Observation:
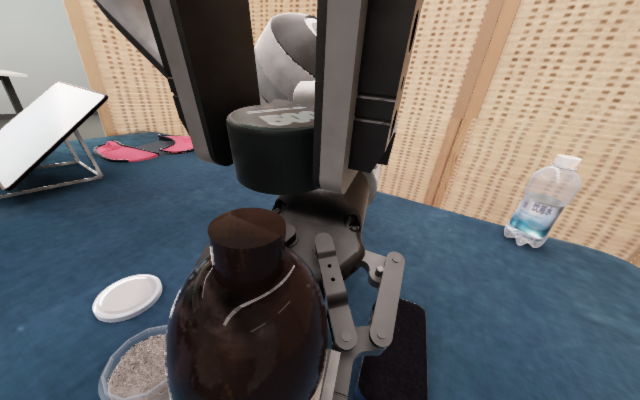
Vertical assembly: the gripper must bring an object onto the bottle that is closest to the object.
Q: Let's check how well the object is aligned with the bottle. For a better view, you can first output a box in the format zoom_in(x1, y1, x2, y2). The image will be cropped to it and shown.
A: zoom_in(180, 80, 410, 310)
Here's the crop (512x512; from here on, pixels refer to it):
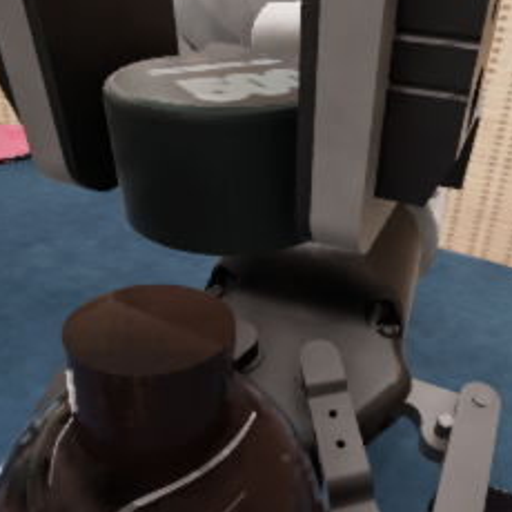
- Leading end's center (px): (236, 200)
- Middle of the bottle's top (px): (152, 323)
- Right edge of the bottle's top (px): (236, 320)
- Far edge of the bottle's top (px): (156, 282)
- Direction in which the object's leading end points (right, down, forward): [-0.04, 0.84, 0.54]
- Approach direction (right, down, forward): [-0.09, 0.89, 0.45]
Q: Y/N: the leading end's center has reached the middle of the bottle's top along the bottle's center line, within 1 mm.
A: No
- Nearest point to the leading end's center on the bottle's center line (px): (145, 194)
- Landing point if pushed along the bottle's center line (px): (233, 326)
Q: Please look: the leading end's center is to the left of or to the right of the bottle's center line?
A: Right
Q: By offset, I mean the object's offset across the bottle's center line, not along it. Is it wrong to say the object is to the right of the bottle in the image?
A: No
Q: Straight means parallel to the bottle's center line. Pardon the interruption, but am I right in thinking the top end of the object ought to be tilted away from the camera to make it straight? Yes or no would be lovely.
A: Yes
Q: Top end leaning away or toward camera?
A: toward
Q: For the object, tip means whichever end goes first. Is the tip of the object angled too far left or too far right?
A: Too far right
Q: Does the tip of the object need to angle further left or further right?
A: Further left
